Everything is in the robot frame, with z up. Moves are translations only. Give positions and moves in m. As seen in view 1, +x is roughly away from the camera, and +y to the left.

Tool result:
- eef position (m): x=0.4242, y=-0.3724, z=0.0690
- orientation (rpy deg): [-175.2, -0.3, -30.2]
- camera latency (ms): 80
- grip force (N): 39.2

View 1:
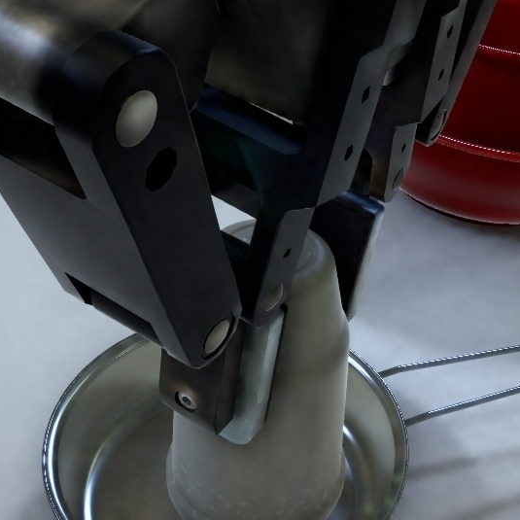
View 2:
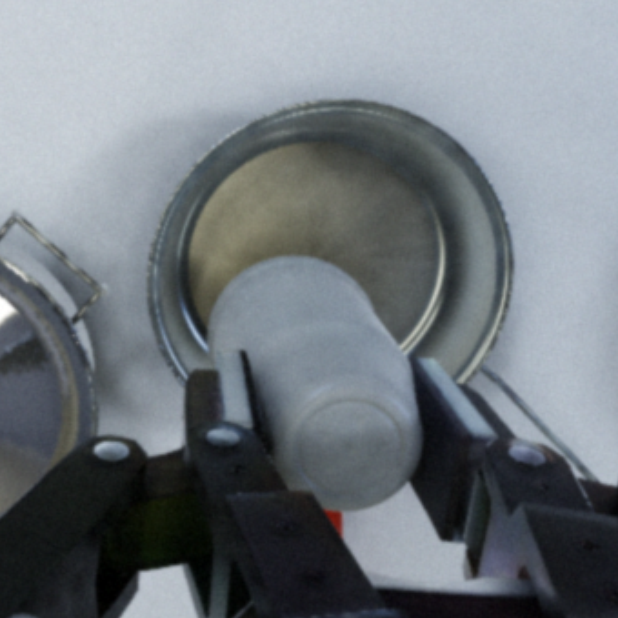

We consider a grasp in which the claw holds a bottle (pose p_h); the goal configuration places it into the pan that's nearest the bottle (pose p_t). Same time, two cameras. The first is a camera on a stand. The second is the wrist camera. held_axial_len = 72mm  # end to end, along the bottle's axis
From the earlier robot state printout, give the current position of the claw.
x=0.4242, y=-0.3724, z=0.0690

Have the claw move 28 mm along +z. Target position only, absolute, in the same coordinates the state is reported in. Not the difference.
x=0.4242, y=-0.3724, z=0.0970

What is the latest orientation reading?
[-175.2, -0.3, -30.2]

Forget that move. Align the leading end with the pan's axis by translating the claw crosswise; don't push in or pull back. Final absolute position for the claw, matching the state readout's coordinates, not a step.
x=0.4394, y=-0.3649, z=0.0690
